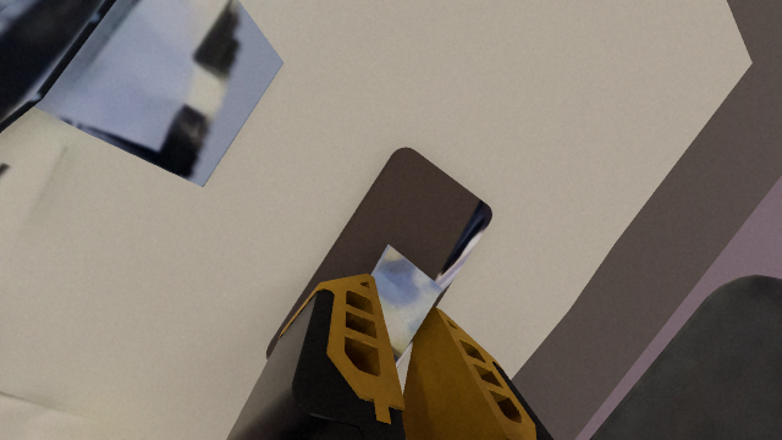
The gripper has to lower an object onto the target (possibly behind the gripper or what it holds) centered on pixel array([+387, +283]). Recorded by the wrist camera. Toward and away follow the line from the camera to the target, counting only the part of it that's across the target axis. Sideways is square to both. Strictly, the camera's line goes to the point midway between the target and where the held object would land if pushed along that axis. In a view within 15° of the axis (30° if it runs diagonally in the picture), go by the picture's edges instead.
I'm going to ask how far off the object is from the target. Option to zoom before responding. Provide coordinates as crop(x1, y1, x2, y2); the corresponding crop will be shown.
crop(200, 10, 630, 440)
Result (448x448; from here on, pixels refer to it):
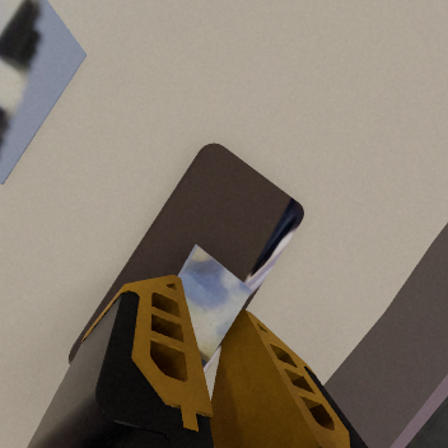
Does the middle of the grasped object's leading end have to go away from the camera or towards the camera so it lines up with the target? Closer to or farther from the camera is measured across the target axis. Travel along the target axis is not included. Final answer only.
Towards
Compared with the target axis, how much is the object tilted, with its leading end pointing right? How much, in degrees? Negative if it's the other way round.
-1
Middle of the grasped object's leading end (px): (201, 303)
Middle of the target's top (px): (194, 284)
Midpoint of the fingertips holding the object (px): (206, 297)
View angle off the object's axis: 32 deg
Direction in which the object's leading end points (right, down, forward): [-0.25, -0.17, 0.95]
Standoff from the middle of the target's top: 12.3 mm
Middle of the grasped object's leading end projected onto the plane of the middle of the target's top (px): (195, 290)
